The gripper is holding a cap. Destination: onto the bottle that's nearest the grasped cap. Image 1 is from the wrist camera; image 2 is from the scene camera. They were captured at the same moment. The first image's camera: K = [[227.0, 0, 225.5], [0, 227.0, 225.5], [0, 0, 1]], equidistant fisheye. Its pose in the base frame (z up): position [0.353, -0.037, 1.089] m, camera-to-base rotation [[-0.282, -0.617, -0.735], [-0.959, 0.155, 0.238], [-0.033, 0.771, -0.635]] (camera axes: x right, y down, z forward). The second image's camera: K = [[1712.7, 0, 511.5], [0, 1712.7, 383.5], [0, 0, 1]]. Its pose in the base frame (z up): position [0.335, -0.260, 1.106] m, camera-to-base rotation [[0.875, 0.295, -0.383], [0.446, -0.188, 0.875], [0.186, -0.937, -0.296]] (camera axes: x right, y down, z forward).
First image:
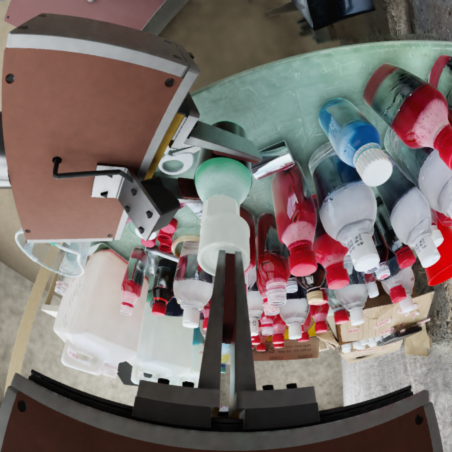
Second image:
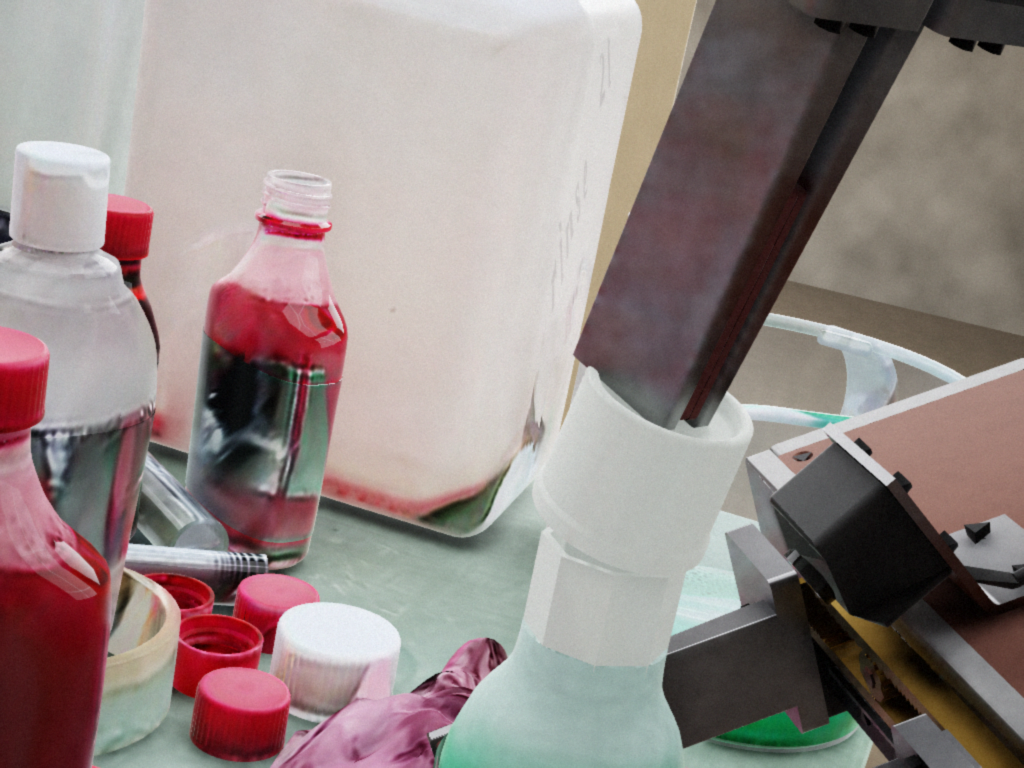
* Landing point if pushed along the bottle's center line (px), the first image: (225, 224)
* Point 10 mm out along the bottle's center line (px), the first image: (219, 238)
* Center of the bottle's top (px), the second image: (614, 545)
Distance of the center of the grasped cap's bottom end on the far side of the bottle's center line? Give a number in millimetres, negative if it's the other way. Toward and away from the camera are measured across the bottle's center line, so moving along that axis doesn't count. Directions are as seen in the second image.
-4
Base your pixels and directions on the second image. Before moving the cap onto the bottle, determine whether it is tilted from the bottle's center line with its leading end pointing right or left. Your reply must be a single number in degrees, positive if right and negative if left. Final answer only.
-10
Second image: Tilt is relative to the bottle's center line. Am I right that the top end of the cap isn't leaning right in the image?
No
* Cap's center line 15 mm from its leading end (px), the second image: (647, 452)
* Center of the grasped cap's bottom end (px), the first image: (225, 231)
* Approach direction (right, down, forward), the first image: [0.03, -0.77, 0.64]
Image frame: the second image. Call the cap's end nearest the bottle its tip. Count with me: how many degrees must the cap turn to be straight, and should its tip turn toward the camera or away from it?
7 degrees, toward the camera.
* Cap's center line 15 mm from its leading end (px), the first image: (224, 247)
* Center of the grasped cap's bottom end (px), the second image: (615, 525)
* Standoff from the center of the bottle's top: 5 mm
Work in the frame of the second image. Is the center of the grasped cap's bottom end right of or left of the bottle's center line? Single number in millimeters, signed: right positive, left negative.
-1
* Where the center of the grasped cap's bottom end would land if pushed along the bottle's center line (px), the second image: (609, 553)
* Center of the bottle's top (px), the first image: (220, 226)
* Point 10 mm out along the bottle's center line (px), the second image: (626, 492)
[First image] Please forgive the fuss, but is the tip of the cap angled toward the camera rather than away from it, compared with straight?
No
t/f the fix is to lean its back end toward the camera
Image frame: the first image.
false
